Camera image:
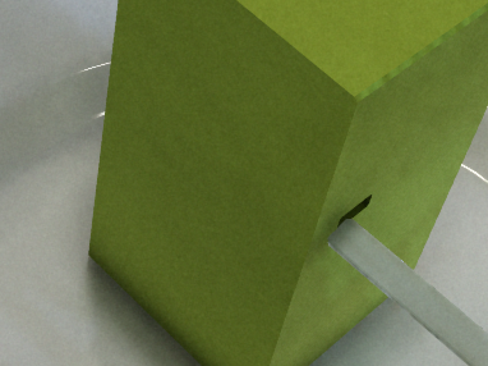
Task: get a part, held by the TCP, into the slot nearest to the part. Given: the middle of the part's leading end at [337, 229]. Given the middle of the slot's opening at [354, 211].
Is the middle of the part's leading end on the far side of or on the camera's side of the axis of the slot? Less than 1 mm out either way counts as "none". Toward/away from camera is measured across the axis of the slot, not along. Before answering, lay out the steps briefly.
Leading end at [337, 229], slot at [354, 211]
Gap along the axis ≈ 1.3 mm
Pushed straight in, it lands at [330, 223]
Its miss has a component of 10.6 px towards the camera
Scale that way ≈ 2.03 px/mm
Offset = 10.6 / 2.03 = 5.2 mm
Final answer: camera's side

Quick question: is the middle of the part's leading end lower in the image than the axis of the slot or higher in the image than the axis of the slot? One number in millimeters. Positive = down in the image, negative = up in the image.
3.3

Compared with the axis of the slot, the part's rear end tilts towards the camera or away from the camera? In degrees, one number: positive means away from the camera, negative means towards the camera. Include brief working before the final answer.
Leading end at [337, 229]
20 mm back along its center line: [450, 328]
If it were straight, that would be at [450, 328]
The difference has a component of 0.4 px away from the camera
At about 1.29 px/mm, that's 0.4 / 1.29 = 0.3 mm
Its rear end leans asin(0.3 / 20) = 1° that way, so its leading end points towards the camera
Final answer: 1

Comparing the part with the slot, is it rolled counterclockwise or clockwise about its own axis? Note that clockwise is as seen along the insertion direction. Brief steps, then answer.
Across its leading end, its midline runs from [325, 241] to [349, 217]
Matched to the slot, that would run from [325, 238] to [349, 220]
So it's rolled about 19° counterclockwise
Final answer: counterclockwise

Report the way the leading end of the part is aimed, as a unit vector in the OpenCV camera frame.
[-0.72, -0.61, 0.33]
